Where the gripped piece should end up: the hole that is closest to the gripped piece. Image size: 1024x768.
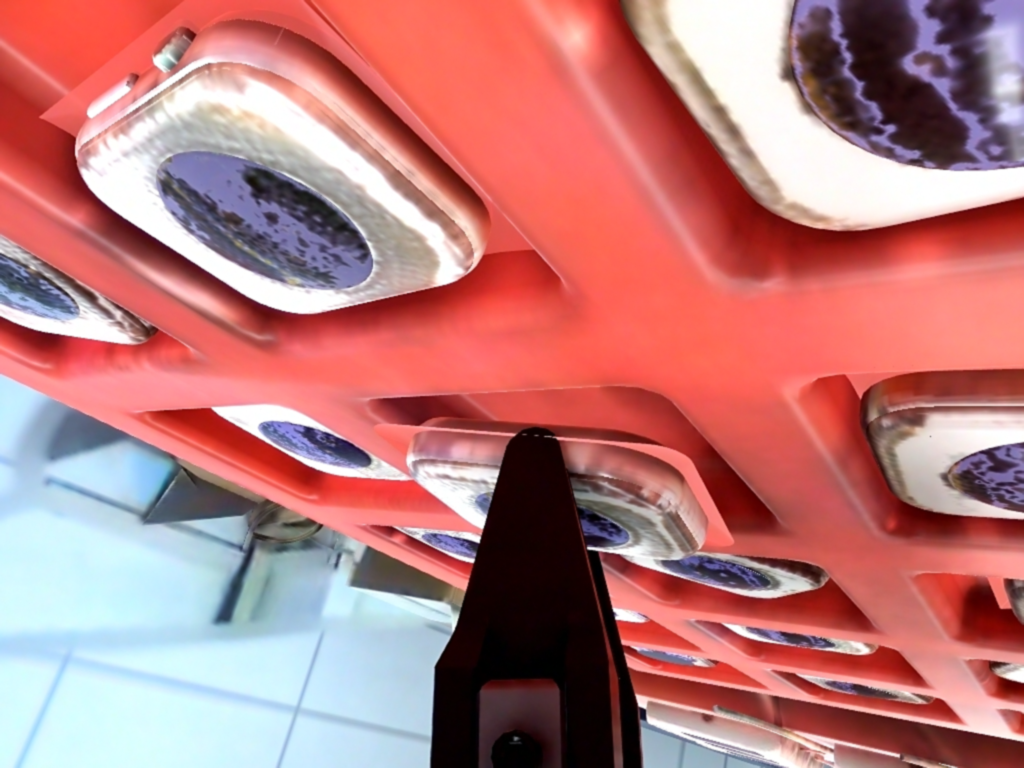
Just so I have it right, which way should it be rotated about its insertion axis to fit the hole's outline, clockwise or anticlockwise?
Anticlockwise

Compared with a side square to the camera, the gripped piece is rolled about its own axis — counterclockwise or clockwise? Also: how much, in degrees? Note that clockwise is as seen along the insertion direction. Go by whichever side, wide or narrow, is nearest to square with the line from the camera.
counterclockwise, 24°

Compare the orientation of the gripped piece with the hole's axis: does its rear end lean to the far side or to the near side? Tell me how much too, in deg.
near side, 1°

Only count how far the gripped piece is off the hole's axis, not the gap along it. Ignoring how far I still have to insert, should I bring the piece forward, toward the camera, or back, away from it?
I should bring it back.

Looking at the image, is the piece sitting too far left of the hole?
Yes

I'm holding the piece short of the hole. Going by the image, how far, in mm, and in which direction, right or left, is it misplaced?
2 mm, left
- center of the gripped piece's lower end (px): (564, 465)
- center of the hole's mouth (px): (573, 469)
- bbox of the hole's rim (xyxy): [344, 386, 793, 534]
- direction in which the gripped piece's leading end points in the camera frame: [0.25, -0.88, 0.40]
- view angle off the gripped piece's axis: 71°

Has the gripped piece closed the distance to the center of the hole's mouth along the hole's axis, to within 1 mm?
yes
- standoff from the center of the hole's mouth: 1 mm
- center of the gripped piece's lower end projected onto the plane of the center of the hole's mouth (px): (565, 460)
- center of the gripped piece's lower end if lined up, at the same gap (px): (572, 473)
